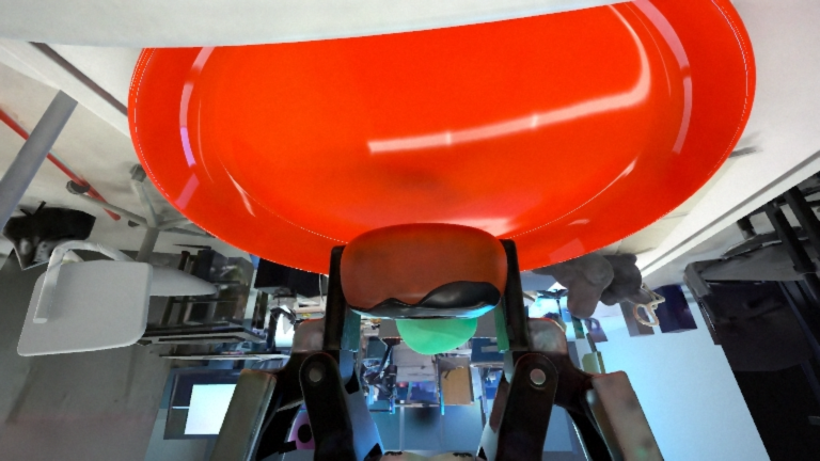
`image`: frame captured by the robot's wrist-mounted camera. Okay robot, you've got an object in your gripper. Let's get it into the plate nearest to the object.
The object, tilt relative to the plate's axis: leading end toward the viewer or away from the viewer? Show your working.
If it were straight, the object would be seen about 67° from end-on
It's seen about 76° from end-on
Its tail end leans 76 - 67 = 9° away from the viewer, so its leading end points toward the viewer
Answer: Toward

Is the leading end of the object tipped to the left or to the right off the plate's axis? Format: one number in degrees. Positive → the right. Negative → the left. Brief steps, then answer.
Leading end at (422, 242)
20 mm back along its center line: (423, 295)
If it were straight, that would be at (423, 293)
The difference has a component of 0.4 px to the left
At about 2.76 px/mm, that's 0.4 / 2.76 = 0.1 mm
Its tail end leans asin(0.1 / 20) = 0° that way
Answer: 0

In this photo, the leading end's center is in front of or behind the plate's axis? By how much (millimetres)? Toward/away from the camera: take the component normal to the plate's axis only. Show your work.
Leading end at (422, 242), plate at (427, 217)
Gap along the axis ≈ 10.0 mm
Pushed straight in, it lands at (421, 219)
Its miss has a component of 1.9 px away from the viewer
Scale that way ≈ 1.17 px/mm
Offset = 1.9 / 1.17 = 1.6 mm
Answer: Behind, 1.6 mm
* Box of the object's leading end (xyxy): [350, 219, 496, 257]
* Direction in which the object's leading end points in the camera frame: [-0.01, -0.96, 0.28]
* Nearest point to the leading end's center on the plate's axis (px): (428, 240)
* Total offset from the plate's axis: 2.9 mm
